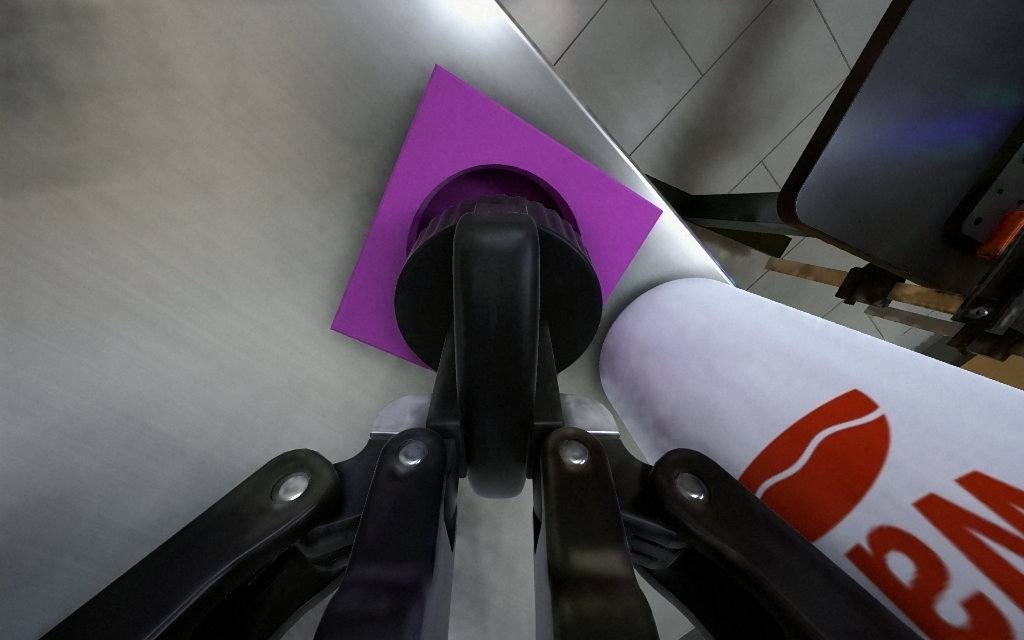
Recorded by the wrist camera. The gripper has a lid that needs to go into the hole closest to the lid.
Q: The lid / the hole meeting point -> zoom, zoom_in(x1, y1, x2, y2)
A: zoom_in(190, 60, 710, 580)
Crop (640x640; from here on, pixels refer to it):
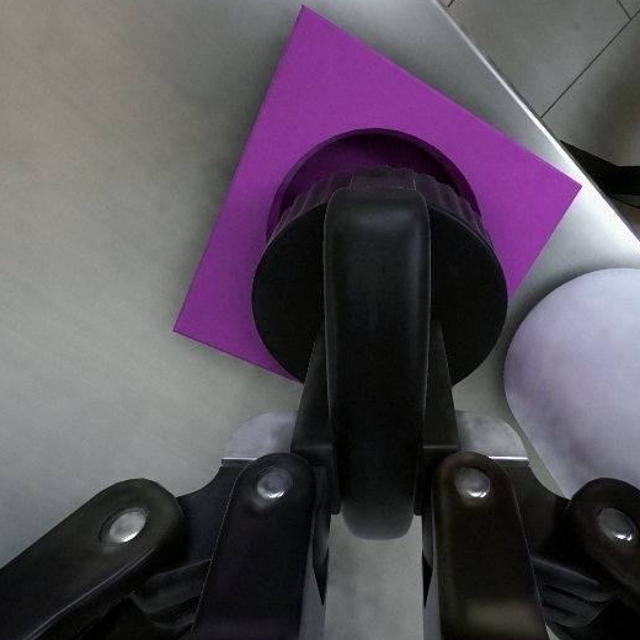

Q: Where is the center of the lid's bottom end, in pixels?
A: (382, 279)

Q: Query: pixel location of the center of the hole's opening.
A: (377, 247)

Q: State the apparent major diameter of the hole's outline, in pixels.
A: 218

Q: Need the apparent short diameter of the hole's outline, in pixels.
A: 215

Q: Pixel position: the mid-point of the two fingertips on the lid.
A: (380, 349)

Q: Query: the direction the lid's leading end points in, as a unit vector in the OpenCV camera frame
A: [-0.01, -0.60, 0.80]

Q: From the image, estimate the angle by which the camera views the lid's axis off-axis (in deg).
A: 31.1

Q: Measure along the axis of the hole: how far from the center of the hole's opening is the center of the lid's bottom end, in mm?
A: Can't tell exactly when looking along the axis: probably 4 to 19 mm. A side view would settle it.

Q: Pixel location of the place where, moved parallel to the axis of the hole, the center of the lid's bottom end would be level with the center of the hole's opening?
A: (380, 271)

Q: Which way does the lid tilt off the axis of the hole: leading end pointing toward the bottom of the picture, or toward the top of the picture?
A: up

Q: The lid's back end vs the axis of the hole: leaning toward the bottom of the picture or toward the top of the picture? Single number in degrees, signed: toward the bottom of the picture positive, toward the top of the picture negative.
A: 16.3

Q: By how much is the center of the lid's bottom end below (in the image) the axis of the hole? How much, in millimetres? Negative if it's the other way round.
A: 8.2

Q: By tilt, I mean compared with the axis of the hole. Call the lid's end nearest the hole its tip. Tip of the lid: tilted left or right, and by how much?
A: Right by 4.4°
